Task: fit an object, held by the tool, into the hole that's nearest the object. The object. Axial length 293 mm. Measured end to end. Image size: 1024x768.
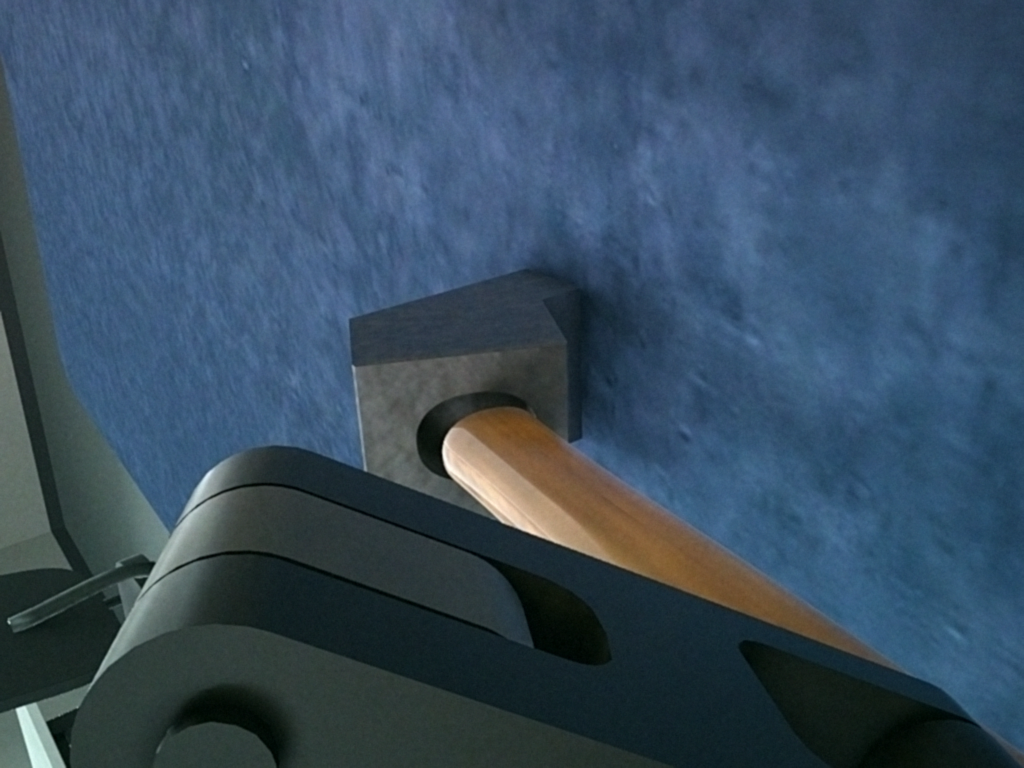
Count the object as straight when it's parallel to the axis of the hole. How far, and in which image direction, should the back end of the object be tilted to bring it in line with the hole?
13° to the left
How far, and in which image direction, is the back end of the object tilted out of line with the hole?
13° to the right
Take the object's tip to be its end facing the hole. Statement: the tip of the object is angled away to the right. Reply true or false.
false
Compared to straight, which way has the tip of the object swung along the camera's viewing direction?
Away from the camera
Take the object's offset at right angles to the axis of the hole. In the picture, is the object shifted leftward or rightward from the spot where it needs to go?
It's shifted rightward.
